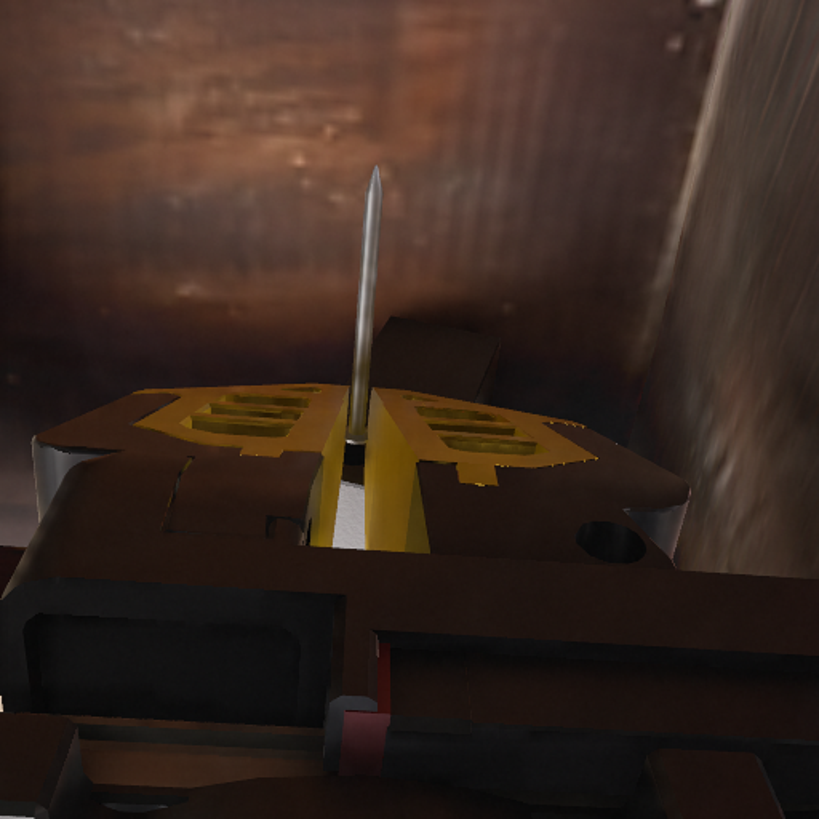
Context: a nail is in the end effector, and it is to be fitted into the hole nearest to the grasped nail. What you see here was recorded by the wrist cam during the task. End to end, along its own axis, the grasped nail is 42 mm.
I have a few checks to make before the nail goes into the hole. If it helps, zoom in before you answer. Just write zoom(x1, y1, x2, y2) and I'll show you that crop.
zoom(160, 240, 490, 570)
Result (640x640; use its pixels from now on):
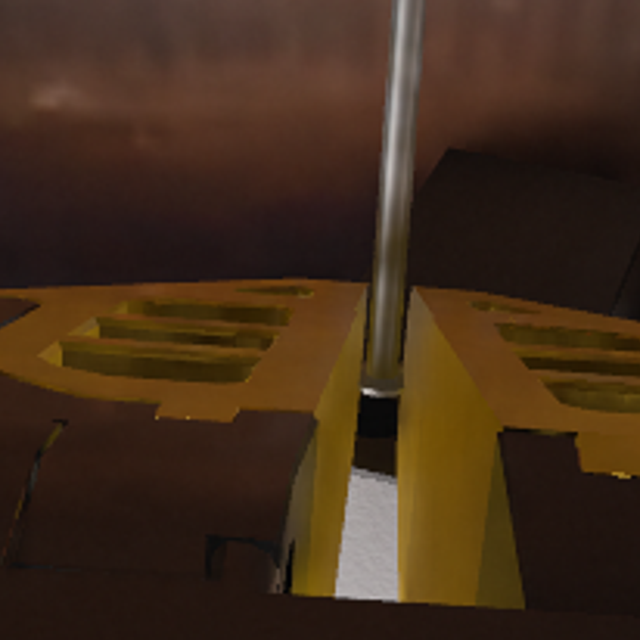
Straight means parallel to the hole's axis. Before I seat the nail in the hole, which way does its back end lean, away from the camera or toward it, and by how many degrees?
Away from the camera, by 6.1 degrees.
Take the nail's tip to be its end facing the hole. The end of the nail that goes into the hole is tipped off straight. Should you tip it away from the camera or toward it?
away
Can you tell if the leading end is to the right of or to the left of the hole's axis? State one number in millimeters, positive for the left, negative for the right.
-0.5
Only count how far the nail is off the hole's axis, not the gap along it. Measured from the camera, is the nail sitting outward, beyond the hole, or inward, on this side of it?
Inward
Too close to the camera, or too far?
Too close.
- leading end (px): (381, 381)
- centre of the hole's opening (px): (373, 417)
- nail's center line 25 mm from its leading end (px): (403, 85)
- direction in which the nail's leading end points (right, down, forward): [-0.09, 0.89, 0.45]
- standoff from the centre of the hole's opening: 7.5 mm
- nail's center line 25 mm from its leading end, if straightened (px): (400, 99)
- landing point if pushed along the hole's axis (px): (376, 456)
